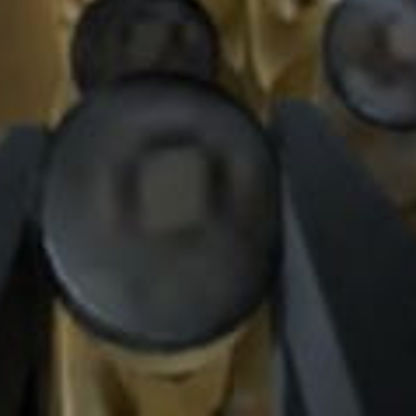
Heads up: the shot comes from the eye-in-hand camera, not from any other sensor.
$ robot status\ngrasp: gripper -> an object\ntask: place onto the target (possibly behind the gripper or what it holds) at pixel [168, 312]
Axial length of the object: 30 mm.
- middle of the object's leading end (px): x=162, y=256
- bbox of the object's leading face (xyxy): [58, 144, 267, 375]
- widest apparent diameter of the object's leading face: 231 px
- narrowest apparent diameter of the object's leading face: 209 px
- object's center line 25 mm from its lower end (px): x=160, y=213
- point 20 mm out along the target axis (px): x=162, y=257
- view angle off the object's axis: 5 degrees
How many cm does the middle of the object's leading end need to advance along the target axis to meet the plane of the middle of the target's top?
Hard to tell when looking along the axis: about 2.00 to 3.80 cm. A look from the side would settle it.
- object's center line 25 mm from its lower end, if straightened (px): x=152, y=153
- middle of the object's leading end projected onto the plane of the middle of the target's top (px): x=172, y=353
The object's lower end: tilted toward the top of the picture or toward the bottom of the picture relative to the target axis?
up
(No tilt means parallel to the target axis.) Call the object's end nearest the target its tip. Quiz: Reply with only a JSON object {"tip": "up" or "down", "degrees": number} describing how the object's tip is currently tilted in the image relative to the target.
{"tip": "up", "degrees": 8}
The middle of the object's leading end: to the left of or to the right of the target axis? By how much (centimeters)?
right, 0.03 cm
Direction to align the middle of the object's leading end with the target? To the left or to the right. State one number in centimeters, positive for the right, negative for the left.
-0.03
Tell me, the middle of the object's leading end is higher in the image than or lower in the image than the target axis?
lower
